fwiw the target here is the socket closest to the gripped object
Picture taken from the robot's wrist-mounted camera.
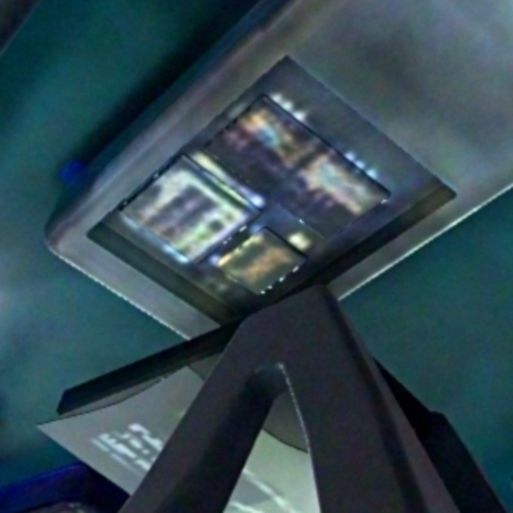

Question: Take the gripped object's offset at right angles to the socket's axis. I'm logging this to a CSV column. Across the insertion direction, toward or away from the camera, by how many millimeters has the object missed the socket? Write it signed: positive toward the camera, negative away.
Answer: -20

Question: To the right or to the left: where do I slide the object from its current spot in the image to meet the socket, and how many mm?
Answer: To the left, 5 mm

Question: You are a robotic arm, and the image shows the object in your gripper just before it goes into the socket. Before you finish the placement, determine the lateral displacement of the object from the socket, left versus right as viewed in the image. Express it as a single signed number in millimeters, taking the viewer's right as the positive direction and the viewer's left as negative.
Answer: +5 mm

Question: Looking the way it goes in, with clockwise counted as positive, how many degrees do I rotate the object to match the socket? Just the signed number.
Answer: -11

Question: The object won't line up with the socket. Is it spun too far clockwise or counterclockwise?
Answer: It's spun 11° too far clockwise.

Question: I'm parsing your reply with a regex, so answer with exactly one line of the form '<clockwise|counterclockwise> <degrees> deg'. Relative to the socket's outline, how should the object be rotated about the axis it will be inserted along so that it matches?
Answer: counterclockwise 11 deg

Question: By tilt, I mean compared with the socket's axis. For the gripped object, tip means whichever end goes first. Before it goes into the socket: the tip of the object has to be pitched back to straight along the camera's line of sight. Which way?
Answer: Away from the lens

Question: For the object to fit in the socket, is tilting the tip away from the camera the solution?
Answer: Yes

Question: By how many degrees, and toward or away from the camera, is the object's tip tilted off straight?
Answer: 2 degrees, toward the camera.
